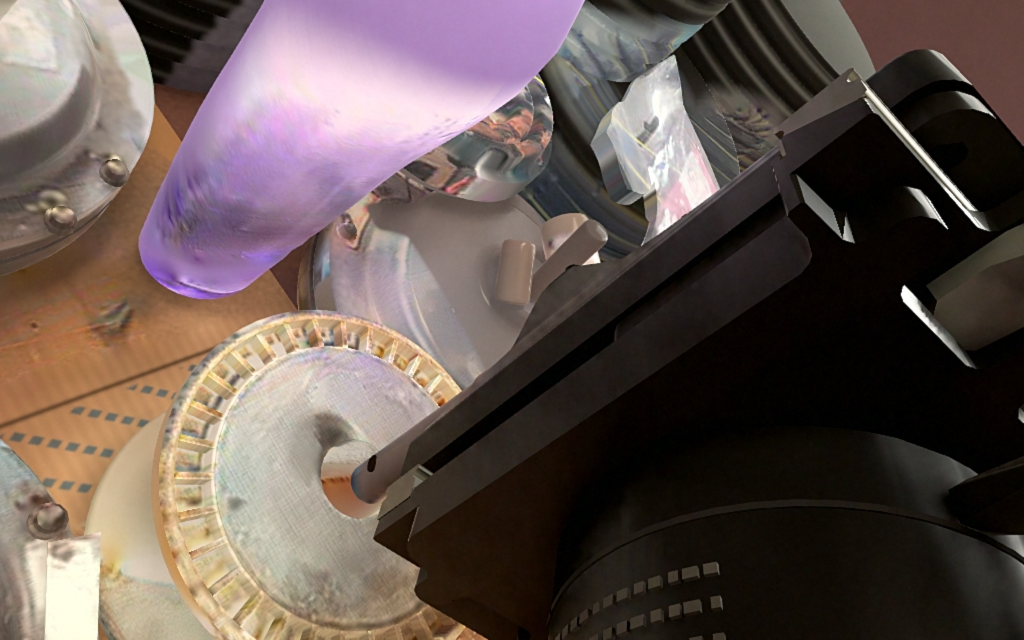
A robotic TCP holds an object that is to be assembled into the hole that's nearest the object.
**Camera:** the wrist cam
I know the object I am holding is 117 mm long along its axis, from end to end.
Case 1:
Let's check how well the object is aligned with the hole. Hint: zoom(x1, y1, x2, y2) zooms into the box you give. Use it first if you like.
zoom(240, 380, 440, 580)
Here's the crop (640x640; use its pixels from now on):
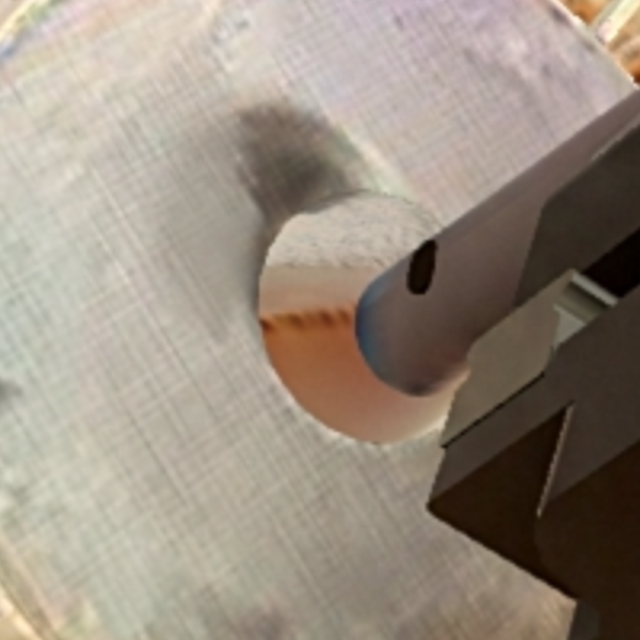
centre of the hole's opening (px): [376, 314]
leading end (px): [412, 333]
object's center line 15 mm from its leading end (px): [487, 282]
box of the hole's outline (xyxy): [257, 190, 487, 443]
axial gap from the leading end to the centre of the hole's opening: 3.2 mm
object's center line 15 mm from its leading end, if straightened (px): [488, 292]
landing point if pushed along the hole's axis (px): [396, 342]
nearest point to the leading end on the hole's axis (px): [391, 305]
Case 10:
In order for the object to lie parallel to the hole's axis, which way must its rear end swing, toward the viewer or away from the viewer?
toward
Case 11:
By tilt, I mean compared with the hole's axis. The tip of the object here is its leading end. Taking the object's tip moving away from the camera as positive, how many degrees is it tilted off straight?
-2°
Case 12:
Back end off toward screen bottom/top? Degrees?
Toward screen top, 4°
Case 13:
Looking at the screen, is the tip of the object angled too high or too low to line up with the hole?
Too low
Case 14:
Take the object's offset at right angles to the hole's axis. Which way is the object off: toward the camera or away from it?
Away from the camera, 0.6 mm.
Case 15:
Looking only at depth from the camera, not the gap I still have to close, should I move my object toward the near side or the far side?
Toward the near side.
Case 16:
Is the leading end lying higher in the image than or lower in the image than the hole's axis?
lower
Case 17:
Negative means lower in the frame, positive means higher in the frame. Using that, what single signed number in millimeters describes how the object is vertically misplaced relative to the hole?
-3.6 mm
